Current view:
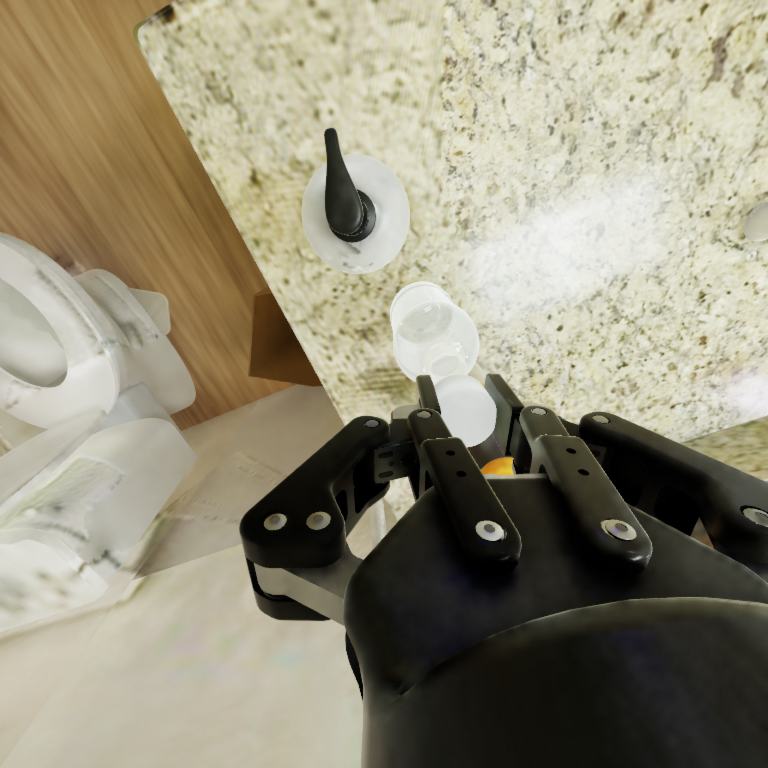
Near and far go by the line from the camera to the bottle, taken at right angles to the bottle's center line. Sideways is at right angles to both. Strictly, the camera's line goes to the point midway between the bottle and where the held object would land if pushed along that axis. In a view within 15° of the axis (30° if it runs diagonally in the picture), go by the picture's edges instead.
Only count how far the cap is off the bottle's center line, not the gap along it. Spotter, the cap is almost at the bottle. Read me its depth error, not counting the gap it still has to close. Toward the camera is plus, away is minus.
+1.3 mm

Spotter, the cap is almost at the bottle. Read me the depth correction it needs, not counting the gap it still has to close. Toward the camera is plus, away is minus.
-1.3 mm

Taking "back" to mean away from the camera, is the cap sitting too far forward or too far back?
too far forward

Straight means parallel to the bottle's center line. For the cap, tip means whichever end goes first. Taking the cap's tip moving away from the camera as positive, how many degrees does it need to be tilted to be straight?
-4°

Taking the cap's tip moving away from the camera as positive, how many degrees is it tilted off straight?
4°

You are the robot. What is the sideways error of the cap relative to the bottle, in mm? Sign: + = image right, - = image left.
-2.2 mm
